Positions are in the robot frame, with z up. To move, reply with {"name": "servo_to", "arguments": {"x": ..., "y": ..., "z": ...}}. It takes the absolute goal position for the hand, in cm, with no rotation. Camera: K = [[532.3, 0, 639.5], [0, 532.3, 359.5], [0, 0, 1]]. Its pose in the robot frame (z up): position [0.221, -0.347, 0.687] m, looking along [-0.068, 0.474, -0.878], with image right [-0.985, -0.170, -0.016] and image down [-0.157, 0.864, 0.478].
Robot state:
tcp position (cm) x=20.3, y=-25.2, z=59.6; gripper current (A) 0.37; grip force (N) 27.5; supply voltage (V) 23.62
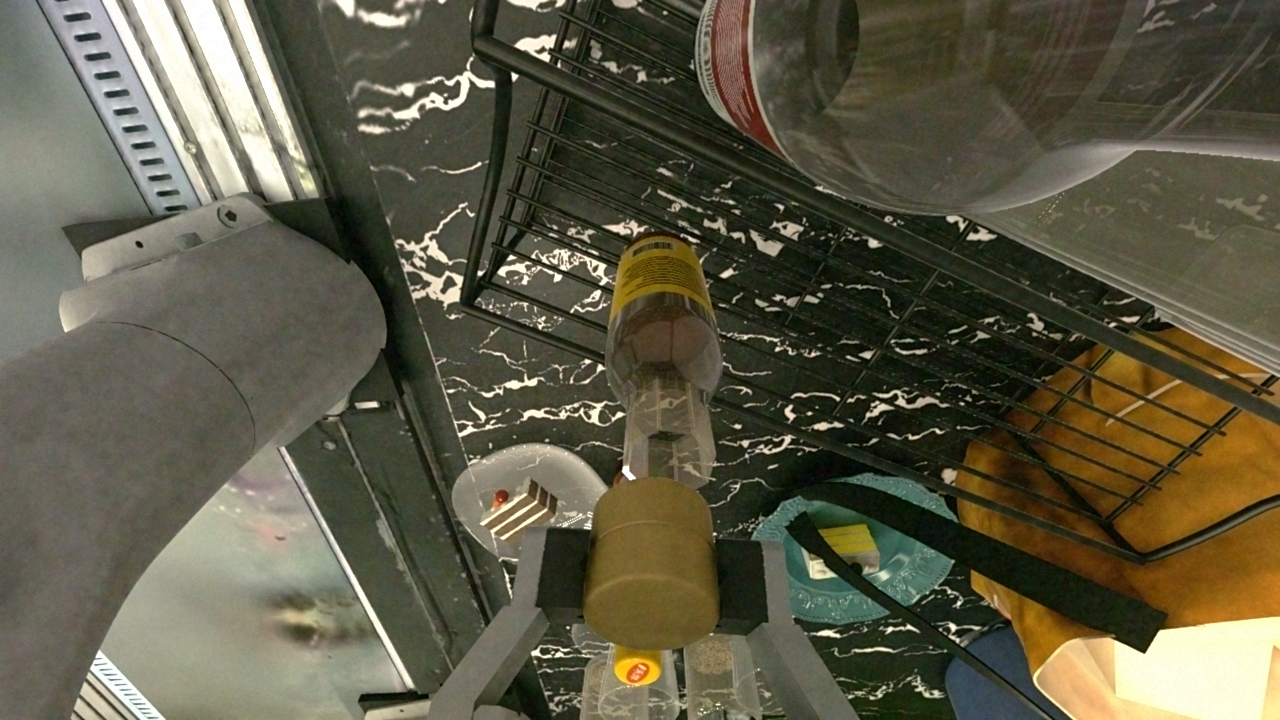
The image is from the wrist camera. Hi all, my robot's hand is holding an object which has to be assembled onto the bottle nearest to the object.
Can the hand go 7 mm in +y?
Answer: {"name": "servo_to", "arguments": {"x": 20.3, "y": -24.5, "z": 59.6}}
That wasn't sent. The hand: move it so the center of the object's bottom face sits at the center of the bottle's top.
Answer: {"name": "servo_to", "arguments": {"x": 20.1, "y": -26.3, "z": 58.8}}
